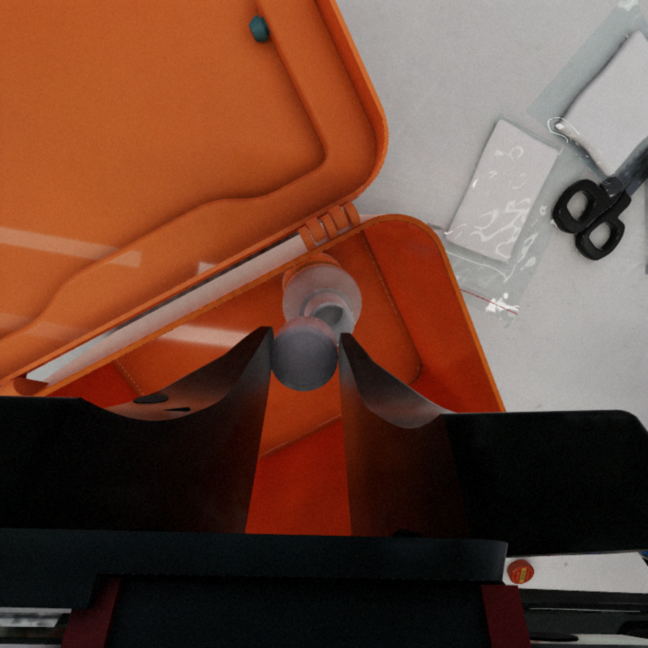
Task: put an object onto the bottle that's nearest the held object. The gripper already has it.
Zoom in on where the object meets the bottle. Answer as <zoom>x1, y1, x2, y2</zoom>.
<zoom>200, 260, 370, 430</zoom>
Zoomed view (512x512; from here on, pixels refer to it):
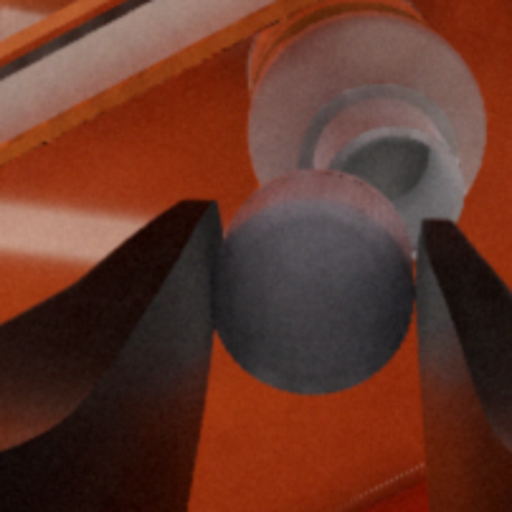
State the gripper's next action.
Tilt the object's rear end 3.9 deg to the right and 8.3 deg further from the camera, pivoting on its leading end. Move the object 14 mm to the right and 3 mm nearer to the camera. Then push it straight on.
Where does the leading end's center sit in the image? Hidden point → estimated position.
(317, 261)
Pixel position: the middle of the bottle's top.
(393, 196)
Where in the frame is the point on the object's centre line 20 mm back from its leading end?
(311, 300)
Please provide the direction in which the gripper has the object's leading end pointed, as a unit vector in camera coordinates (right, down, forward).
[-0.01, -0.19, 0.98]
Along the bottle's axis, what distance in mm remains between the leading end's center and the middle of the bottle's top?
11 mm
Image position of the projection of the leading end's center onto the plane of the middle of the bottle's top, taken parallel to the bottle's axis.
(313, 236)
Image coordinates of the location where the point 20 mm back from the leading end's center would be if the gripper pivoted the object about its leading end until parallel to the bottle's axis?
(326, 317)
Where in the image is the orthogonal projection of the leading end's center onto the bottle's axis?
(402, 218)
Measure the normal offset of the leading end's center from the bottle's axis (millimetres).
14 mm
